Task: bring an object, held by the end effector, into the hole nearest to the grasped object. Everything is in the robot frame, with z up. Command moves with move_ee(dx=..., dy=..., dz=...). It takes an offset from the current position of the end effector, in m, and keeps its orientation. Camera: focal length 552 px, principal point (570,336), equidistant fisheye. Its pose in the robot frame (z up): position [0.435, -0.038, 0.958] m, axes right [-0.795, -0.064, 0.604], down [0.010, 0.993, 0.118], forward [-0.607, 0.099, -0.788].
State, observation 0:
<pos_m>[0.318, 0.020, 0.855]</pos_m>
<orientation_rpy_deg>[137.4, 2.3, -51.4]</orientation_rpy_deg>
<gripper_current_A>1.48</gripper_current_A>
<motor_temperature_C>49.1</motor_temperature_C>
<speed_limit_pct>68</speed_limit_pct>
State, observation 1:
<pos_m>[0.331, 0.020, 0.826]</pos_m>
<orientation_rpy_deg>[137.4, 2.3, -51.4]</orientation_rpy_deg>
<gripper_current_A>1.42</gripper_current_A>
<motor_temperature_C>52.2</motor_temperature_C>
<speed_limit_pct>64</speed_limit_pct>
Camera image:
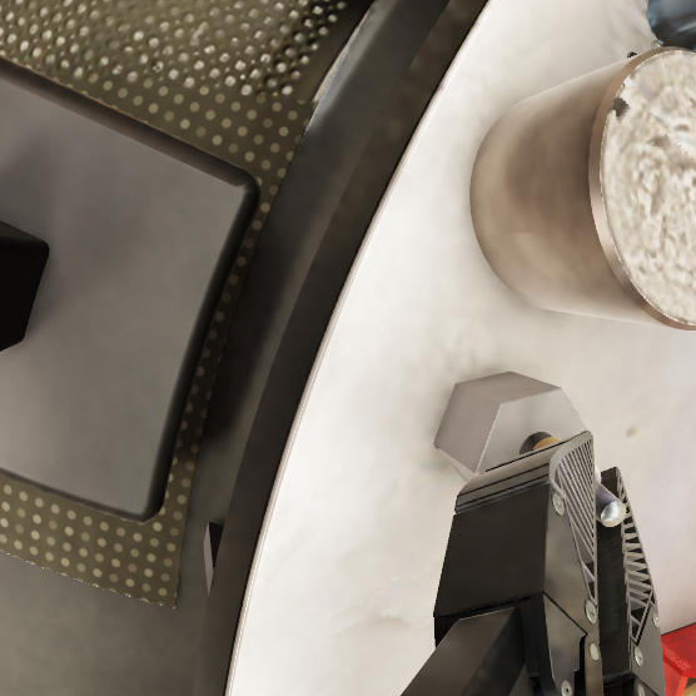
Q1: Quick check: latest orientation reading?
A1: [137.4, 2.3, -51.4]
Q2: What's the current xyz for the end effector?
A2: [0.331, 0.020, 0.826]
